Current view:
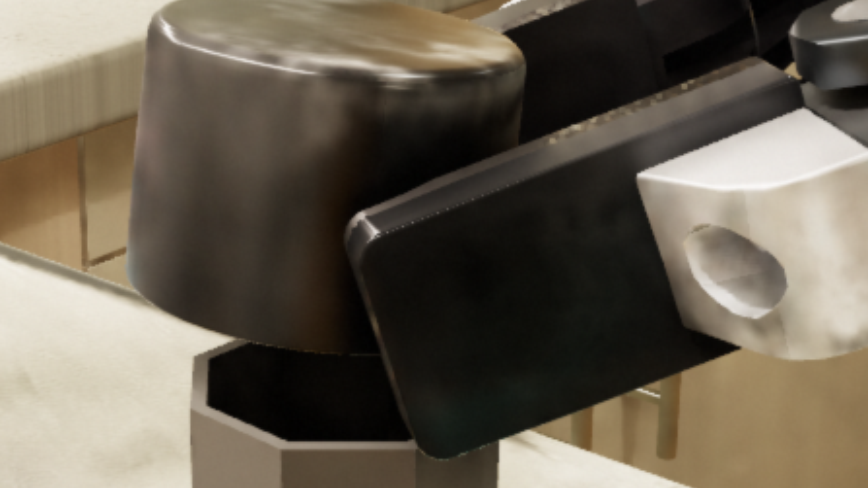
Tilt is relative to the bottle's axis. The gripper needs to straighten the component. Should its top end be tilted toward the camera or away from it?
toward
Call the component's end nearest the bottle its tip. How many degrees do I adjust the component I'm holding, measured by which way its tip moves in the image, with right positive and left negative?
7°
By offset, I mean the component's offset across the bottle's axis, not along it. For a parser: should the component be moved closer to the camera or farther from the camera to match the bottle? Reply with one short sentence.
It should be moved closer to the camera.
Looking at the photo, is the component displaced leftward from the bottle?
Yes
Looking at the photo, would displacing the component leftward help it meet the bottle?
No
